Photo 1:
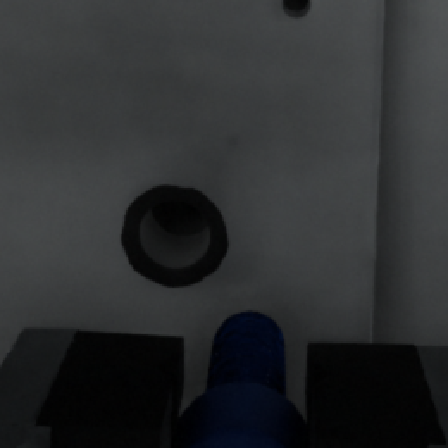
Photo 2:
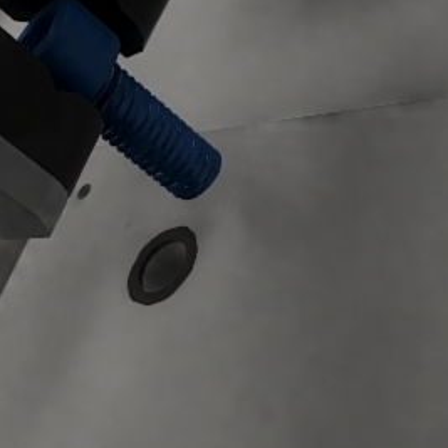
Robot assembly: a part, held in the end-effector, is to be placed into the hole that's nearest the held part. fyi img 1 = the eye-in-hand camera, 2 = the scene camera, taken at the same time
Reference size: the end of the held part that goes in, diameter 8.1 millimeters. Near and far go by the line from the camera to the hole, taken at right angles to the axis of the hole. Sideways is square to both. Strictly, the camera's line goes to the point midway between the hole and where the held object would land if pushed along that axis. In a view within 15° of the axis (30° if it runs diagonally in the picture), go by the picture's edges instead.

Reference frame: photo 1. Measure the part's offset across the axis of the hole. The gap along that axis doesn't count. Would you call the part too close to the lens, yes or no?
No
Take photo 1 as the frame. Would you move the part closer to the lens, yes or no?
Yes
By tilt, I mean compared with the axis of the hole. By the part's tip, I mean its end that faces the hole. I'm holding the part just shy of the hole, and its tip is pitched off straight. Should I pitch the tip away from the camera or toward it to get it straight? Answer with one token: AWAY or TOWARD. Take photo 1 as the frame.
TOWARD
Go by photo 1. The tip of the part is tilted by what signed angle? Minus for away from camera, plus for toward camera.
-5°
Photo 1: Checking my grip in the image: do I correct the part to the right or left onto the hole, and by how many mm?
Left, 10.8 mm
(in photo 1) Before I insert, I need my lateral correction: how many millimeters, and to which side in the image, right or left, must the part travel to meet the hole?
10.8 mm, left
